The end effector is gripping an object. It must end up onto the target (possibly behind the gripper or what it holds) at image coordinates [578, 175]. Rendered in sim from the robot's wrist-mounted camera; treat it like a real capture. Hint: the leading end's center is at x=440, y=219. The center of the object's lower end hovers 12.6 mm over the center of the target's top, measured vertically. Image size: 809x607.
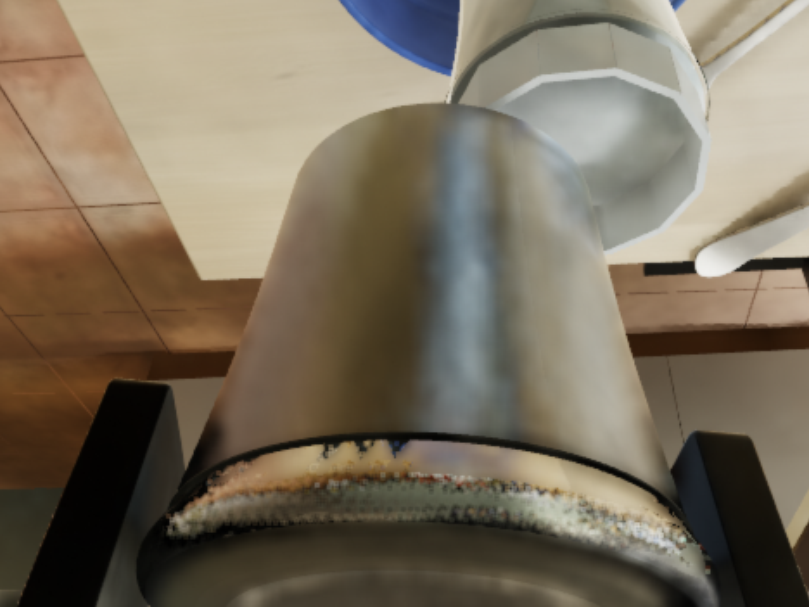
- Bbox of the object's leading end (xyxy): [292, 101, 590, 307]
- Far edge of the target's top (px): x=573, y=259
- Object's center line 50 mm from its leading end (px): x=428, y=520
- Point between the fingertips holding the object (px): x=429, y=413
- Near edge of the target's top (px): x=583, y=66
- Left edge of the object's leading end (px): x=295, y=225
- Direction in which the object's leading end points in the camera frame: [0.05, -0.78, 0.62]
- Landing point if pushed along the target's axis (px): x=442, y=166
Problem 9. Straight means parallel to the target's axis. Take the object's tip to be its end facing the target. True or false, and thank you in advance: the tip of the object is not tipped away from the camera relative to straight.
True
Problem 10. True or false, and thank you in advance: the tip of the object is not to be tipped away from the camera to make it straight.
False
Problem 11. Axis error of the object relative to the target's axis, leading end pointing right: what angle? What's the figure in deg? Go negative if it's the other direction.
0
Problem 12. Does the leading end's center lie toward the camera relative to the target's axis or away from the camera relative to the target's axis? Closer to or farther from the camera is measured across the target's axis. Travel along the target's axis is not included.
Toward
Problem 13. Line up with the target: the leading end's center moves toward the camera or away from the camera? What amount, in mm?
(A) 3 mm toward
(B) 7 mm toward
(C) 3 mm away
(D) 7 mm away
C
